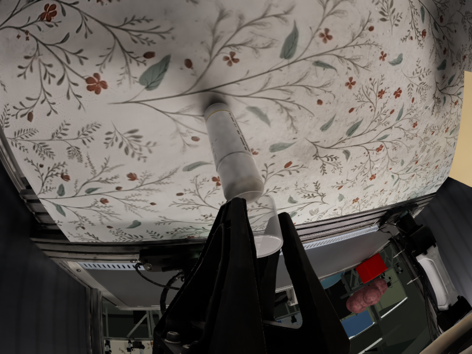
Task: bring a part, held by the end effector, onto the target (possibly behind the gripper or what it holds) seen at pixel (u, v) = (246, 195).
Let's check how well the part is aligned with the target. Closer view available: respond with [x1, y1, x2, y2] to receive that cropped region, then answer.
[180, 170, 290, 280]
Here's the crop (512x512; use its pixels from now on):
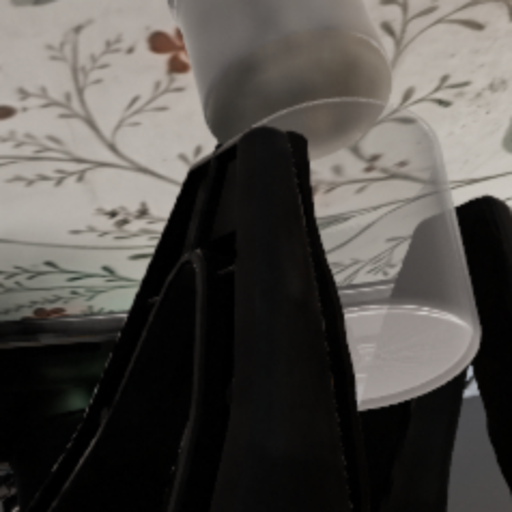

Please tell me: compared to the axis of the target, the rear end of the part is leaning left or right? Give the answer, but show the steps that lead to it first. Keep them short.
Leading end at (331, 170)
20 mm back along its center line: (355, 320)
If it were straight, that would be at (383, 318)
The difference has a component of 27.3 px left
At about 9.54 px/mm, that's 27.3 / 9.54 = 2.9 mm
Its rear end leans asin(2.9 / 20) = 8° that way, so its leading end points right
So: left

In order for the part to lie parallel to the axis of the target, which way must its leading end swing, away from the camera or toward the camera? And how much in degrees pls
toward, 3°

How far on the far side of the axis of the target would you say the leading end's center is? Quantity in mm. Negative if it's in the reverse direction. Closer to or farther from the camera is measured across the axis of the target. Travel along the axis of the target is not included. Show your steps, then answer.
Leading end at (331, 170), target at (307, 120)
Gap along the axis ≈ 5.9 mm
Pushed straight on, it lands at (318, 132)
Its miss has a component of 14.5 px away from the camera
Scale that way ≈ 5.0 px/mm
Offset = 14.5 / 5.0 = 2.9 mm
So: 2.9

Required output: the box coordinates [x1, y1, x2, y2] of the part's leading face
[220, 96, 440, 232]

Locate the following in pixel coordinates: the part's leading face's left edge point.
(224, 194)

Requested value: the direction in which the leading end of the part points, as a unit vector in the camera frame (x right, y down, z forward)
[-0.08, -0.70, 0.71]
